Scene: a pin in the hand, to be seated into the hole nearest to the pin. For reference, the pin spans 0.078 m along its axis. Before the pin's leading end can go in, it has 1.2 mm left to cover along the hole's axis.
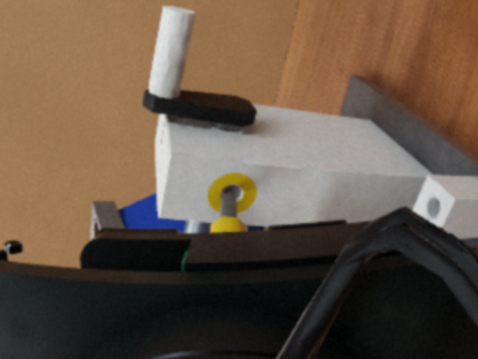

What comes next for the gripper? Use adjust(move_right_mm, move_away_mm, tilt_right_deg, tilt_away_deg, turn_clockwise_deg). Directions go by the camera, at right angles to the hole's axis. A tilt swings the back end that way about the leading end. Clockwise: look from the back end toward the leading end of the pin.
adjust(2.0, 0.5, 8, 10, 0)
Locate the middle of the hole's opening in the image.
(232, 194)
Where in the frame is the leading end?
(228, 196)
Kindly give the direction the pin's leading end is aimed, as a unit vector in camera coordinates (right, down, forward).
[-0.01, -0.17, 0.99]
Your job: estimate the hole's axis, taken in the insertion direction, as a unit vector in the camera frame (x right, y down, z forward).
[-0.18, -0.28, 0.94]
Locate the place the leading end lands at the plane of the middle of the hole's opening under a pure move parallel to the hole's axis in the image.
(228, 194)
